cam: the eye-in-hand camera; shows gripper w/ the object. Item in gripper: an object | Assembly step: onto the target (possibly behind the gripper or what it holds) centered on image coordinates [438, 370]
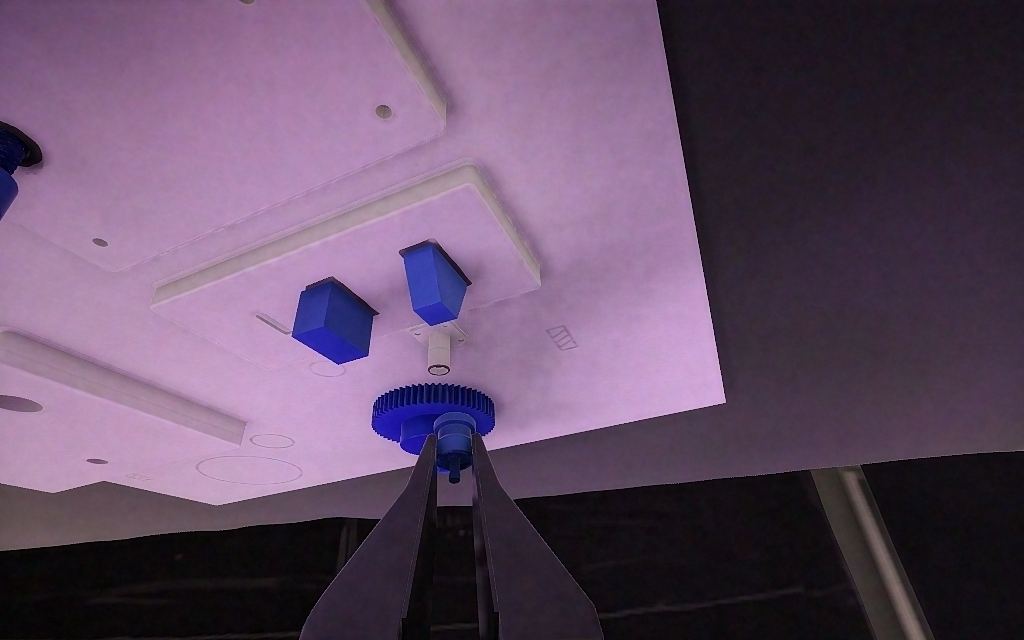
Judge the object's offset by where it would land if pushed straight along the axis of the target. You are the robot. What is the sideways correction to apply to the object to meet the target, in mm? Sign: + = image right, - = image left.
-6 mm

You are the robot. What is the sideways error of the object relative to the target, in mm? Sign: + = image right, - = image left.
+6 mm

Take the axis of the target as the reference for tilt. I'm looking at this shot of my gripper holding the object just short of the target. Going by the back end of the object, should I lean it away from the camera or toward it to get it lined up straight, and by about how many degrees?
Away from the camera, 13°

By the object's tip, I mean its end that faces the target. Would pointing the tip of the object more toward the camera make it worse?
No

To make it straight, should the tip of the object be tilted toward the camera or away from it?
The tip should be tilted 13° toward the camera.
